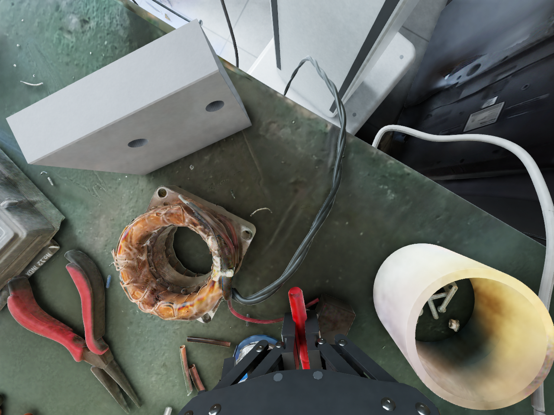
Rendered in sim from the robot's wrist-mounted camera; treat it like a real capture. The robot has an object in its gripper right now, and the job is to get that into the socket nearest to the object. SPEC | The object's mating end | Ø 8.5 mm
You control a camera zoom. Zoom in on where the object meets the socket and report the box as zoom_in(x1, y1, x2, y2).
zoom_in(120, 70, 430, 380)
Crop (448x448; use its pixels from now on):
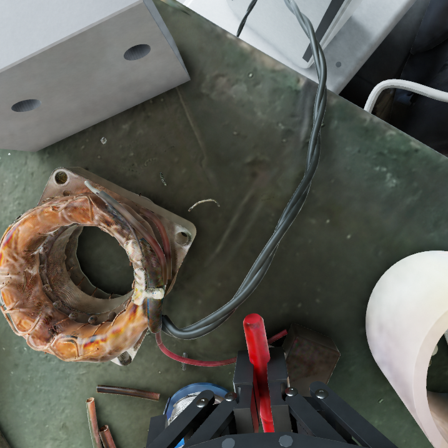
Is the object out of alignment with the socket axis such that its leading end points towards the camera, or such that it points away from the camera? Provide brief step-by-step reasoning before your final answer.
If it were straight, the object would be seen about 114° from end-on
It's seen about 125° from end-on
Its rear end leans 125 - 114 = 11° away from the camera, so its leading end points towards the camera
Final answer: towards
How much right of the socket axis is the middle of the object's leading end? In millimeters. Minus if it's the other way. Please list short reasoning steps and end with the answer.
Leading end at [252, 318], socket at [137, 52]
Gap along the axis ≈ 112.2 mm
Pushed straight in, it lands at [137, 52]
Its miss has a component of 0.1 px left
Scale that way ≈ 2.65 px/mm
Offset = 0.1 / 2.65 = 0.0 mm
Final answer: 0.0
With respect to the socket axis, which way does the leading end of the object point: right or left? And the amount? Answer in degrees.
right, 11 degrees
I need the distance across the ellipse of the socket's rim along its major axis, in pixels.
29 px
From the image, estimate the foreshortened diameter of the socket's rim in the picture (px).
14 px
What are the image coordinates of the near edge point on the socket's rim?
[134, 45]
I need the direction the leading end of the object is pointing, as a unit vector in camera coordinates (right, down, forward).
[-0.19, -0.95, -0.24]
